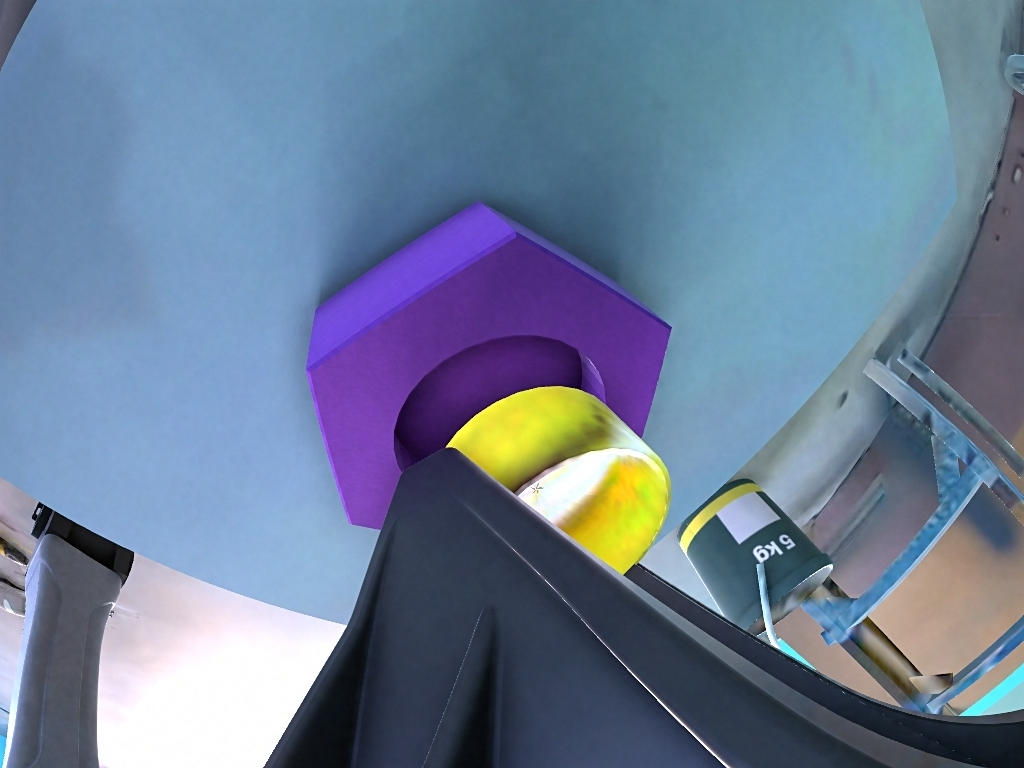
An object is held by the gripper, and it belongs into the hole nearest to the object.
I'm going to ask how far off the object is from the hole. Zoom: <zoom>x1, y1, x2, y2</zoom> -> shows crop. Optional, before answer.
<zoom>280, 240, 700, 660</zoom>
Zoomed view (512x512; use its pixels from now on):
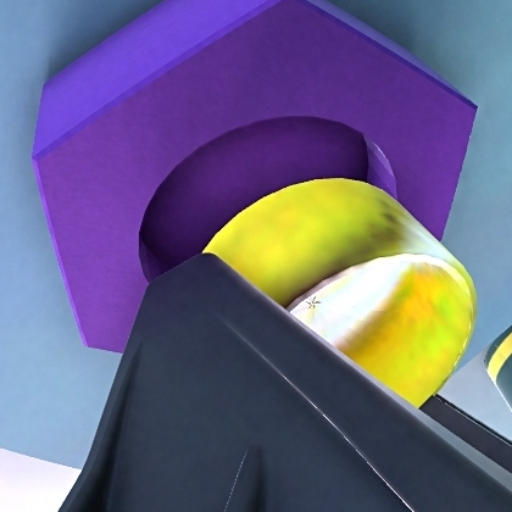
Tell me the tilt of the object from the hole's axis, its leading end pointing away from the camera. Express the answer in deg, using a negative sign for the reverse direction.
7
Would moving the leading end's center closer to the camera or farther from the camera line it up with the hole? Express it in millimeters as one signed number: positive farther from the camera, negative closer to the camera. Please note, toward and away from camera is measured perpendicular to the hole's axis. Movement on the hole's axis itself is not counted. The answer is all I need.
-8
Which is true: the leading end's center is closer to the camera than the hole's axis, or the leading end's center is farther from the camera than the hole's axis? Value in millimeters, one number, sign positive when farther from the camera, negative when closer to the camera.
8
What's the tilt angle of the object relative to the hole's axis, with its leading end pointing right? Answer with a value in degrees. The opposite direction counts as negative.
-7
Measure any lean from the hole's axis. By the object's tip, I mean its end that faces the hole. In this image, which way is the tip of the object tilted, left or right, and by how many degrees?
Left, 7 degrees
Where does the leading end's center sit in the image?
(305, 292)
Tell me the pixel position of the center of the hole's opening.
(274, 236)
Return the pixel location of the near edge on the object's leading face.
(257, 195)
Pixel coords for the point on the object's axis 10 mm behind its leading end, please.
(334, 333)
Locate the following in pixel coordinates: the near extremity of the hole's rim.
(226, 131)
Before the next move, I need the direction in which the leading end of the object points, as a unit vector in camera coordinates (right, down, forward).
[-0.38, -0.40, 0.83]
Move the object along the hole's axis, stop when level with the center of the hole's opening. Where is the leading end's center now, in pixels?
(292, 266)
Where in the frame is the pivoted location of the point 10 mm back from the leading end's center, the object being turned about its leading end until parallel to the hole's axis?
(328, 343)
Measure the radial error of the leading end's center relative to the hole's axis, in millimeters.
8
